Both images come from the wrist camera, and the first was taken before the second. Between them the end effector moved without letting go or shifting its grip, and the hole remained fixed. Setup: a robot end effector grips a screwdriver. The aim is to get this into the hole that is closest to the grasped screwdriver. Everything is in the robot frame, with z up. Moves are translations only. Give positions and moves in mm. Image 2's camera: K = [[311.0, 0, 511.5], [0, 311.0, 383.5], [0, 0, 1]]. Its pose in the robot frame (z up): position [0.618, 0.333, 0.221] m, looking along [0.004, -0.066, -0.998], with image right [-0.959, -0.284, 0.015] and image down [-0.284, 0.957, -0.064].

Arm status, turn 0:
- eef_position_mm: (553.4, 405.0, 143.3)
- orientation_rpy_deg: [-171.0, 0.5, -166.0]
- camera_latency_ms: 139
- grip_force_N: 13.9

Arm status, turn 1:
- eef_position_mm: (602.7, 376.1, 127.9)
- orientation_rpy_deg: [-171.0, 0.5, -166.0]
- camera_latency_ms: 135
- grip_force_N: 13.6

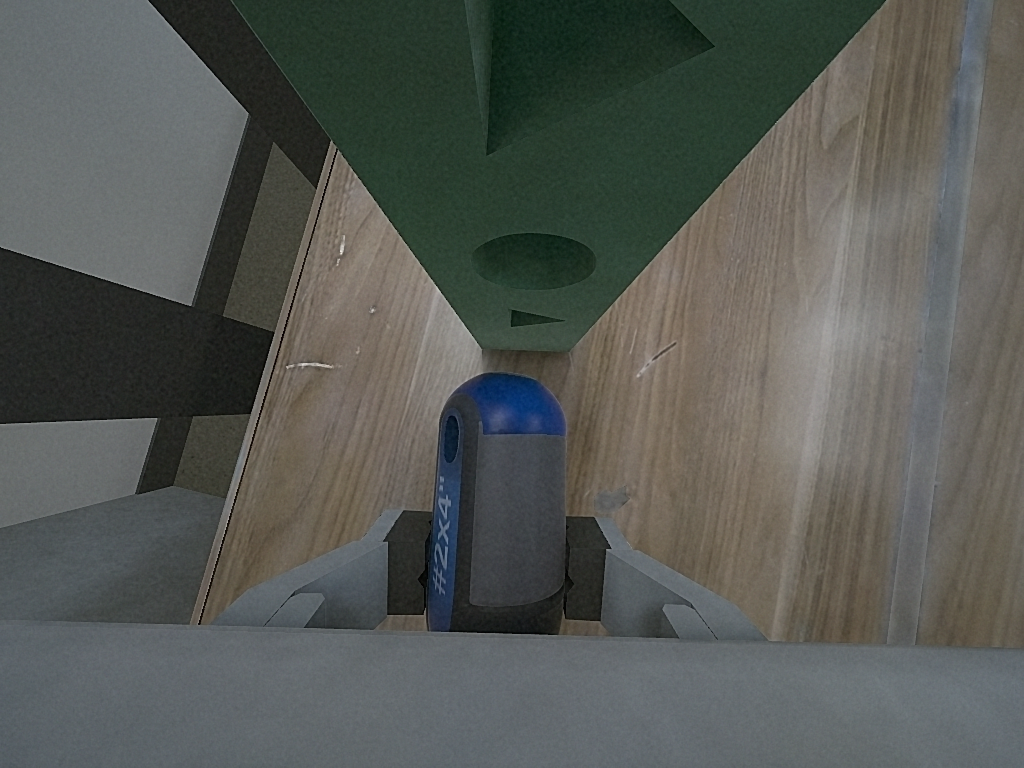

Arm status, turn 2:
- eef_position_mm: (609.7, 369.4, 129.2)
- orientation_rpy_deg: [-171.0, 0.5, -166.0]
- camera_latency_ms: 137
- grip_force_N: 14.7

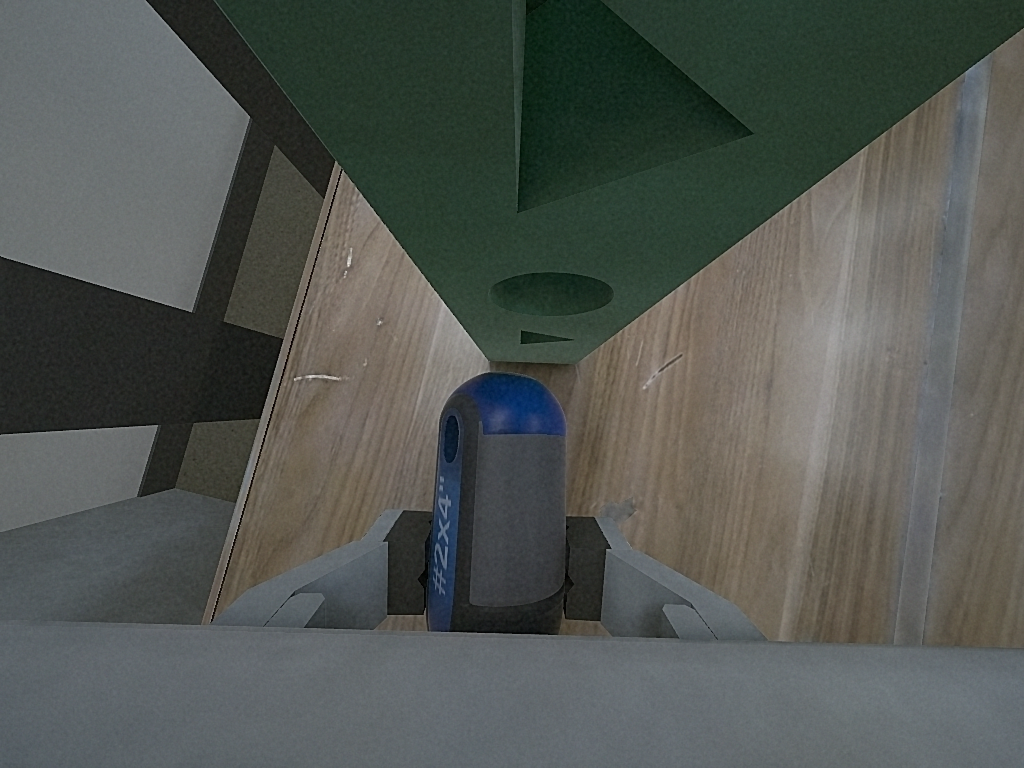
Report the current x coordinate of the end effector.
609.7
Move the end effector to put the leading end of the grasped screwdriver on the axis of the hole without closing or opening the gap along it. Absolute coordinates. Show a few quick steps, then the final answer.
Now at (609.7, 369.4, 129.2)
Move by (-11.1, -2.8, 0.2)
x: 609.7 - 11.1 = 598.6
y: 369.4 - 2.8 = 366.6
z: 129.2 + 0.2 = 129.4
=> (598.6, 366.6, 129.4)
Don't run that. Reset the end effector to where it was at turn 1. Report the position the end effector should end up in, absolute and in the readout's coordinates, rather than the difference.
(602.7, 376.1, 127.9)
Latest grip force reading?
14.7 N
